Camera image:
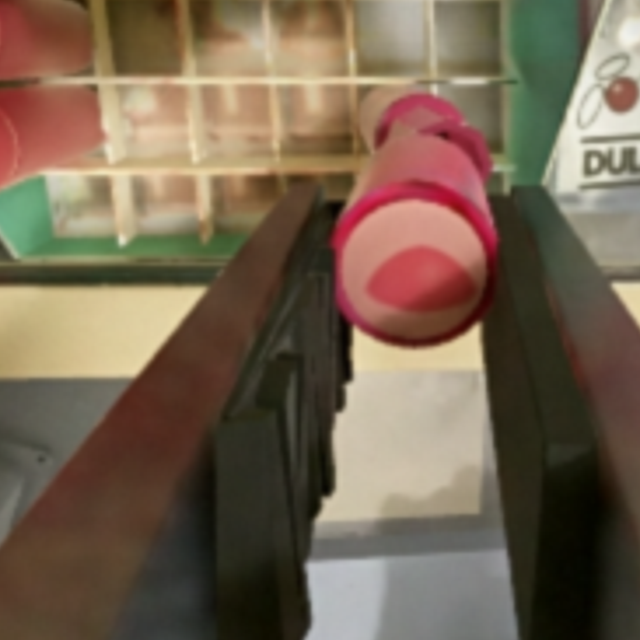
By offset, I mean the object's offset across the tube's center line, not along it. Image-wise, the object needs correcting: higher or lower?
Higher

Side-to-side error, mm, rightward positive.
-4.6 mm

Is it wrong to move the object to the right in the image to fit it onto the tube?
No

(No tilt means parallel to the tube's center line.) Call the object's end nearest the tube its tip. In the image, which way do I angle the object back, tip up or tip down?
Tip down

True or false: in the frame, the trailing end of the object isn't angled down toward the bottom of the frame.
False

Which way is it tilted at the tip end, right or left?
right

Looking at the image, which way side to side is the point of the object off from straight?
Right

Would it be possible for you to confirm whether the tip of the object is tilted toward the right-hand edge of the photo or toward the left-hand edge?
It is tilted toward the right-hand edge.
